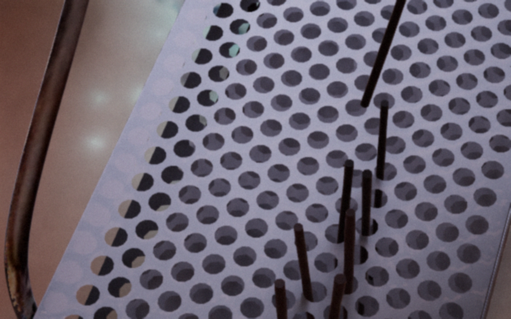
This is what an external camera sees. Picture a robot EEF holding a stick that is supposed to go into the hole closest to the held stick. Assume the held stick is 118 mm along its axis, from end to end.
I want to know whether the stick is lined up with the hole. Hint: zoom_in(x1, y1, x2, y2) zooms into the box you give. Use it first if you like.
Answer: zoom_in(280, 20, 490, 230)
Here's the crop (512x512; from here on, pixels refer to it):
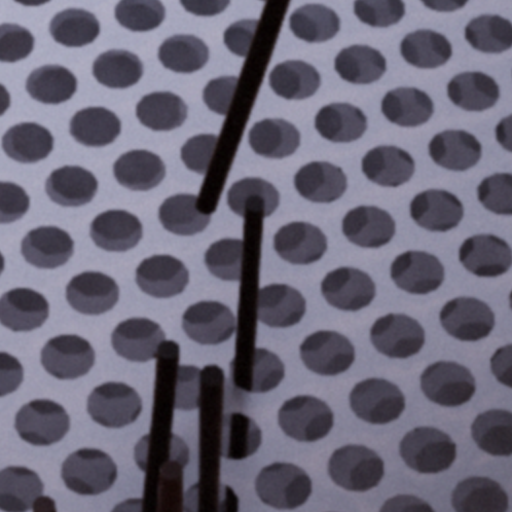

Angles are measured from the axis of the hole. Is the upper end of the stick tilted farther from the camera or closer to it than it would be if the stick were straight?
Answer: farther
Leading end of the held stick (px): (205, 206)
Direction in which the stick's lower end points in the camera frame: [-0.16, 0.60, 0.78]

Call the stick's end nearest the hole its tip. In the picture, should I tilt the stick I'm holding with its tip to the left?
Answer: No

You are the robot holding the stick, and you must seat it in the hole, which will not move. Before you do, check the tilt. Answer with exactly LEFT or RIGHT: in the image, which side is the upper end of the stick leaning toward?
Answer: RIGHT
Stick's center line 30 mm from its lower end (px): (258, 55)

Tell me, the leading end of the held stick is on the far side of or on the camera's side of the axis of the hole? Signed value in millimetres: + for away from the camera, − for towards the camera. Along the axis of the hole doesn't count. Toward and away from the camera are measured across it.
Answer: 0.5

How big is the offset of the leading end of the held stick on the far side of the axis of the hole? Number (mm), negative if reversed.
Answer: 0.5
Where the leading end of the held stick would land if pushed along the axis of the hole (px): (195, 385)
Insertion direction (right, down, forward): [0.04, 0.56, 0.83]
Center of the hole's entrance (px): (185, 387)
